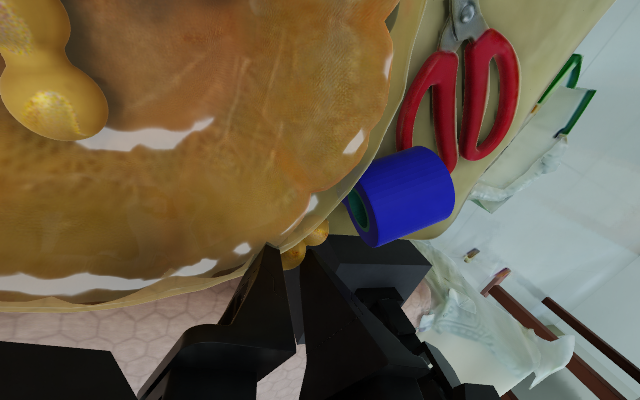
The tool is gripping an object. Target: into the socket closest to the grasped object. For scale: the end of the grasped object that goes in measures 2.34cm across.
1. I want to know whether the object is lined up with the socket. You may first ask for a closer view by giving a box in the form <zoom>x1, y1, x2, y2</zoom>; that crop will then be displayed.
<zoom>300, 160, 400, 260</zoom>
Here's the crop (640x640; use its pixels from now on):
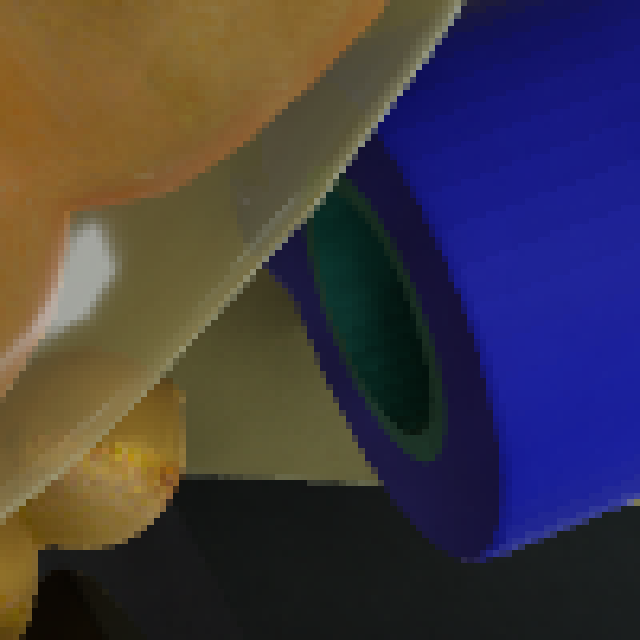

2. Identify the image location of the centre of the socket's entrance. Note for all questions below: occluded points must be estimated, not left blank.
[369, 313]

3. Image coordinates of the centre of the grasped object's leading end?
[177, 388]

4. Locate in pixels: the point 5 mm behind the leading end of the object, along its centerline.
[132, 416]

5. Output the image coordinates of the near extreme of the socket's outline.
[408, 299]

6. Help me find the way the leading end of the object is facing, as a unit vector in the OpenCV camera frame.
[0.84, -0.52, 0.11]

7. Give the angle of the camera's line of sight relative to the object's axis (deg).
85°

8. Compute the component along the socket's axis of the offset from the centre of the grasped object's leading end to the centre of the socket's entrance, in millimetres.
21.3 mm

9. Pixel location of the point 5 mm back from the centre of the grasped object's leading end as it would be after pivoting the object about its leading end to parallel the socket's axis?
[128, 406]

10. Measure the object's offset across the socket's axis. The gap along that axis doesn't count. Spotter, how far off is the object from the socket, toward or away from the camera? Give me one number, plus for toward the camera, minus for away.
+3.3 mm
